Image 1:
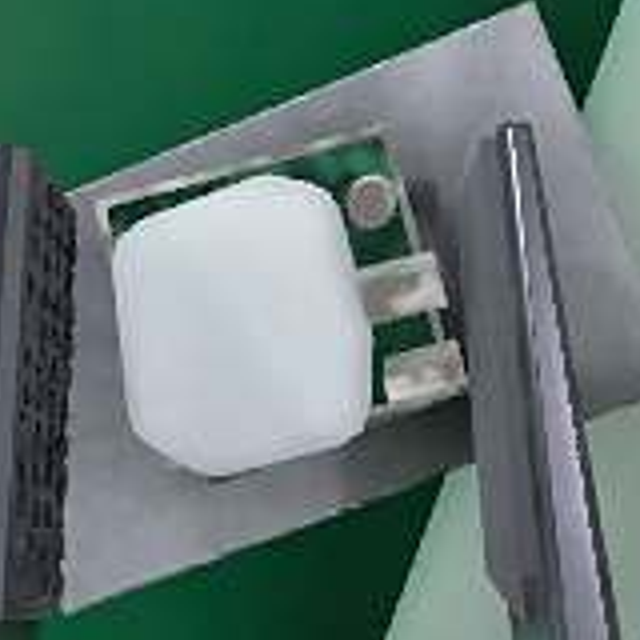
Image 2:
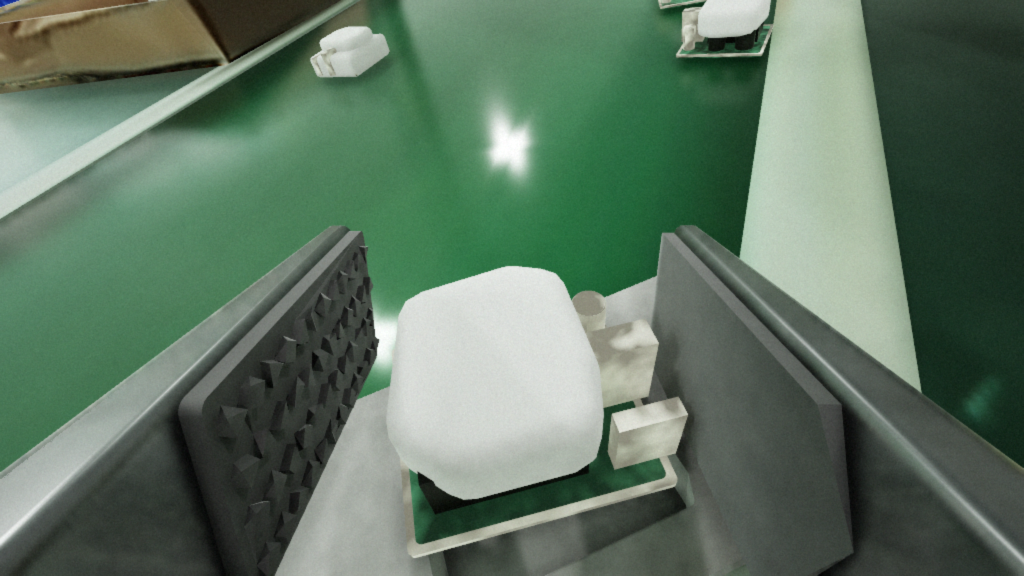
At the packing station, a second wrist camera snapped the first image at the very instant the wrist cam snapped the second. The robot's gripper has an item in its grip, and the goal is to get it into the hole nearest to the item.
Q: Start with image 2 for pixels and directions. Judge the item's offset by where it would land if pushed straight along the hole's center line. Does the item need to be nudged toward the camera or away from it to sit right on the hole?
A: Toward it

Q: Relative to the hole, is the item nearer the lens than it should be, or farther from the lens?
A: Farther

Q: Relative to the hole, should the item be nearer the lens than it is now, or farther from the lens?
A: Nearer

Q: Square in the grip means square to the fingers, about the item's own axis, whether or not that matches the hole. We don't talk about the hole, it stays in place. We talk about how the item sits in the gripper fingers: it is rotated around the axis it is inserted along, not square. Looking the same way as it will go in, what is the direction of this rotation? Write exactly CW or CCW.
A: CCW

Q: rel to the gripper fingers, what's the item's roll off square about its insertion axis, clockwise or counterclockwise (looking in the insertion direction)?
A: counterclockwise

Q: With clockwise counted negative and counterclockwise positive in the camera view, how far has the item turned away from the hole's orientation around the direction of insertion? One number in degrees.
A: -7°

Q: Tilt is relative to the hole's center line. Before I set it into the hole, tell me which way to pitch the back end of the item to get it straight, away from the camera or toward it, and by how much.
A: Away from the camera by 5°

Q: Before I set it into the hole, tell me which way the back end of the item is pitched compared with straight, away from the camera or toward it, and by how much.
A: Toward the camera by 5°

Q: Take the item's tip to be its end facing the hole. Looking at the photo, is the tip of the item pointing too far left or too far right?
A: It's pointing too far left.

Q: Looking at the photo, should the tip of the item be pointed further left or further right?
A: It should be pointed further right.

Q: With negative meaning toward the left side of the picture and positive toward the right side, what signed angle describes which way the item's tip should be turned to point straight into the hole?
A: +5°
